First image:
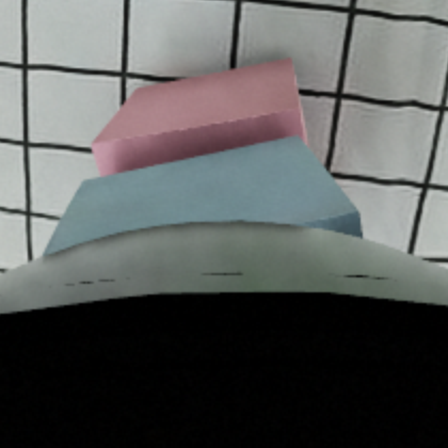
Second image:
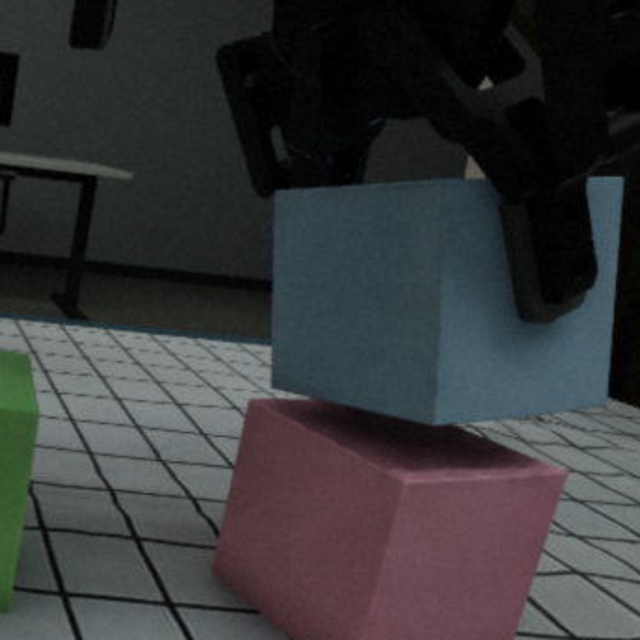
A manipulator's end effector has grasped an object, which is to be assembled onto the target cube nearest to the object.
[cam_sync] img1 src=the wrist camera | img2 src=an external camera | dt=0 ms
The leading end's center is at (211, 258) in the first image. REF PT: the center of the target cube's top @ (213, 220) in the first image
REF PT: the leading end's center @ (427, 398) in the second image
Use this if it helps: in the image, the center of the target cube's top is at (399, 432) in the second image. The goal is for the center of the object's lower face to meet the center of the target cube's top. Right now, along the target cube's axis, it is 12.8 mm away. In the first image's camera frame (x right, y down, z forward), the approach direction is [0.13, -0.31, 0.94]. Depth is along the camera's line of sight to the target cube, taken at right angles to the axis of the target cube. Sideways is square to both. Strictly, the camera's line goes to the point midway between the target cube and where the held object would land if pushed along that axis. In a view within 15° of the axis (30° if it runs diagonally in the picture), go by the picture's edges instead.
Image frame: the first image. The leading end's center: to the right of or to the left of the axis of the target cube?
Right
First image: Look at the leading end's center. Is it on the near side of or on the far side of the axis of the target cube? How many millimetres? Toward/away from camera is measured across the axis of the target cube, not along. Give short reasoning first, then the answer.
The first image: leading end at (211, 258), target cube at (213, 220)
The second image: leading end at (427, 398), target cube at (399, 432)
Let g be the gap along the axis, d the offset away from the first image's camera, and s the offset to the right in the first image
s ≈ 1.6 mm
In the first image it looks 12.5 mm out along the axis: 0.49 g + 0.87 d - 0.01 s = 12.5
In the second image it looks 13.6 mm out along the axis: 0.97 g + 0.12 d + 0.22 s = 13.6
Solving: g = 12.8 mm, d = 7.2 mm
=> Far side, 7.2 mm
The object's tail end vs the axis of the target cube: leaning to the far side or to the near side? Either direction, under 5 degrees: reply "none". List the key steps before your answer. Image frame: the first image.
If it were straight, the object would be seen about 33° from end-on
It's seen about 25° from end-on
Its tail end leans 33 - 25 = 8° to the near side, so its leading end points to the far side
=> Near side
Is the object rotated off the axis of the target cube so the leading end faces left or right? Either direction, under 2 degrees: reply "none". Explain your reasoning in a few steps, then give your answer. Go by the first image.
Leading end at (211, 258)
10 mm back along its center line: (212, 271)
If it were straight, that would be at (208, 274)
The difference has a component of 3.6 px right
At about 3.15 px/mm, that's 3.6 / 3.15 = 1.1 mm
Its tail end leans asin(1.1 / 10) = 6° that way, so its leading end points left
=> Left
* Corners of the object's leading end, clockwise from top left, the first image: (81, 179), (297, 133), (328, 324), (134, 363)
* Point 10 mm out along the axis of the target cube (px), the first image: (211, 235)
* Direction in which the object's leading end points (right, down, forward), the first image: [-0.01, -0.18, 0.98]
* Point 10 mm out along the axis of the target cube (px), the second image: (406, 404)
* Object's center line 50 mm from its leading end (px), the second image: (434, 249)
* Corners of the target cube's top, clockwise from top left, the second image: (246, 397), (394, 398), (572, 472), (405, 479)
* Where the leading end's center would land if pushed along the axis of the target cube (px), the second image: (417, 433)
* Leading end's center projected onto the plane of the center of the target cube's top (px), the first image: (215, 239)
